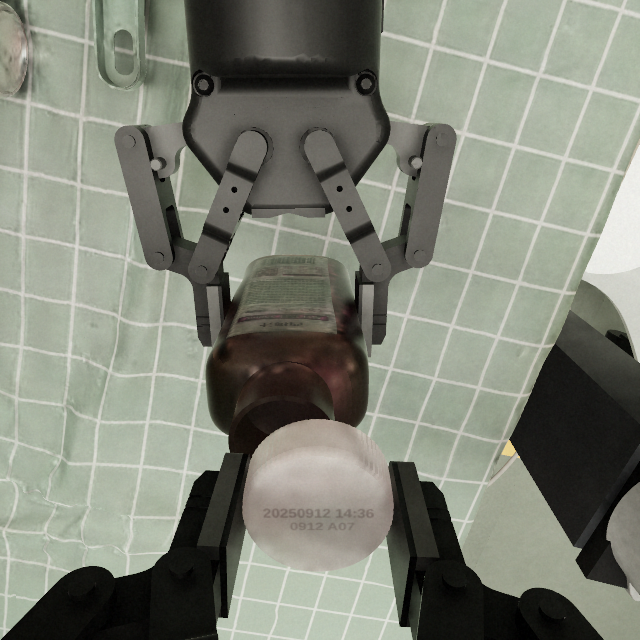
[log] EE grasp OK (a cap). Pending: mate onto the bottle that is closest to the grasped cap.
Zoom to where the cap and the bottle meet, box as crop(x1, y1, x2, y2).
crop(180, 320, 500, 640)
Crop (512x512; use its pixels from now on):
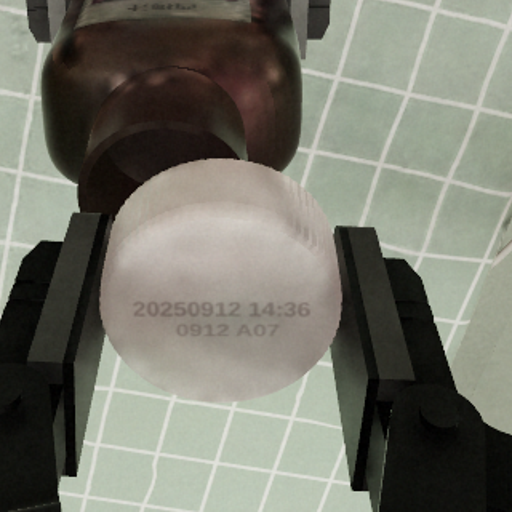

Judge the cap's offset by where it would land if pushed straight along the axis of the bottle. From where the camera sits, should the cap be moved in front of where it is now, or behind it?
in front

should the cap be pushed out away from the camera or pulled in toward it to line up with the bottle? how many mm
pulled in toward the camera, 1.9 mm

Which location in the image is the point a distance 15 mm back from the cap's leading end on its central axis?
(220, 312)

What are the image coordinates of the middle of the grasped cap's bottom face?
(221, 254)

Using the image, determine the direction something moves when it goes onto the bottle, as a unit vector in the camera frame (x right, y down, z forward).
[-0.01, -0.37, 0.93]

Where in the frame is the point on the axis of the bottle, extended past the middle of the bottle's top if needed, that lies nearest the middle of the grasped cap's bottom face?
(159, 243)

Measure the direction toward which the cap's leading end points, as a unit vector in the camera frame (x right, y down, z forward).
[0.01, -0.37, 0.93]

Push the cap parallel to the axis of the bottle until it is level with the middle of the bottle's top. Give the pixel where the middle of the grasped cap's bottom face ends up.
(220, 206)

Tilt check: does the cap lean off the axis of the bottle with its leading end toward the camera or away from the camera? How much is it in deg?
Toward, 0.1°

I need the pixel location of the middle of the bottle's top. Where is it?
(164, 196)

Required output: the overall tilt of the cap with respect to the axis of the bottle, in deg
1.3°
